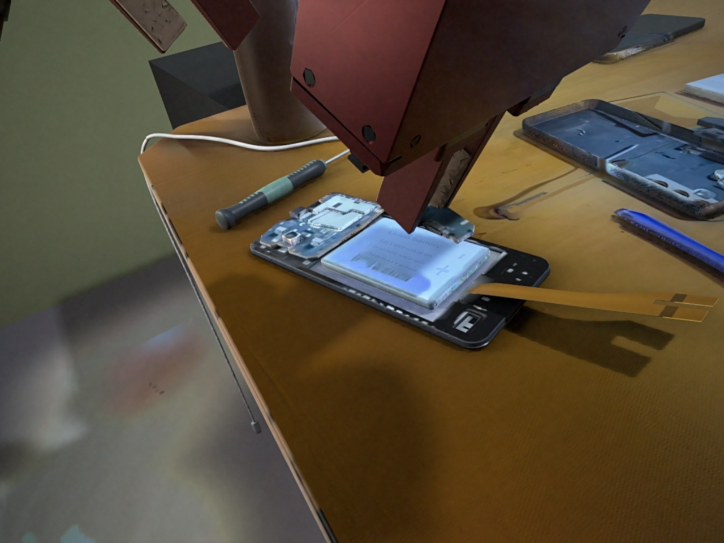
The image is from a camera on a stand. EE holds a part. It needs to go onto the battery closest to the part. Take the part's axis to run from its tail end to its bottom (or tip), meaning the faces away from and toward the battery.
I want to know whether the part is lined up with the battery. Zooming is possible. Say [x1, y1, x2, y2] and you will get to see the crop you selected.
[280, 80, 650, 450]
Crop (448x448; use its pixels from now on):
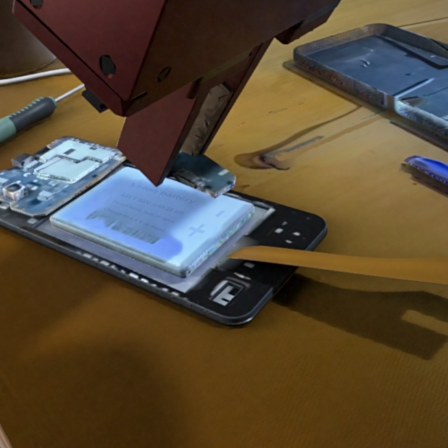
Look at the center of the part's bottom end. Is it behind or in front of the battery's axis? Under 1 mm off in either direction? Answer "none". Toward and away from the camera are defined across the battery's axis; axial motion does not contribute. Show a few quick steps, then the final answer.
Bottom at [182, 168], battery at [148, 210]
Gap along the axis ≈ 29.4 mm
Pushed straight on, it lands at [186, 228]
Its miss has a component of 21.8 px toward the viewer
Scale that way ≈ 1.31 px/mm
Offset = 21.8 / 1.31 = 16.6 mm
=> In front
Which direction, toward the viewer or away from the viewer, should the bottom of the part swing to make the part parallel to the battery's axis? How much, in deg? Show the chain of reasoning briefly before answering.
Bottom at [182, 168]
10 mm back along its center line: [181, 146]
If it were straight, that would be at [180, 146]
The difference has a component of 0.1 px toward the viewer
At about 1.24 px/mm, that's 0.1 / 1.24 = 0.1 mm
Its tail end leans asin(0.1 / 10) = 1° that way, so its bottom points away from the viewer
=> Toward, 1°
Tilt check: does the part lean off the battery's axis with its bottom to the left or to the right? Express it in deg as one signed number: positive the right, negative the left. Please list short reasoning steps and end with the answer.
Bottom at [182, 168]
10 mm back along its center line: [181, 146]
If it were straight, that would be at [180, 146]
The difference has a component of 0.5 px to the right
At about 2.61 px/mm, that's 0.5 / 2.61 = 0.2 mm
Its tail end leans asin(0.2 / 10) = 1° that way, so its bottom points to the left
=> -1
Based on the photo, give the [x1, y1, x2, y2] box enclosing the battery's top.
[46, 163, 256, 272]
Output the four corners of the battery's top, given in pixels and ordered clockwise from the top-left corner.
[46, 217], [121, 163], [256, 203], [185, 272]
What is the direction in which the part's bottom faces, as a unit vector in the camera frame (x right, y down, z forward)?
[0.12, 0.80, 0.58]
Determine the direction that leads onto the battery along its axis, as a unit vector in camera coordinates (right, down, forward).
[0.14, 0.81, 0.57]
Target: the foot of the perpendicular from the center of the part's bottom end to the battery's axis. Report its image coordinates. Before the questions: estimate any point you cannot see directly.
[141, 152]
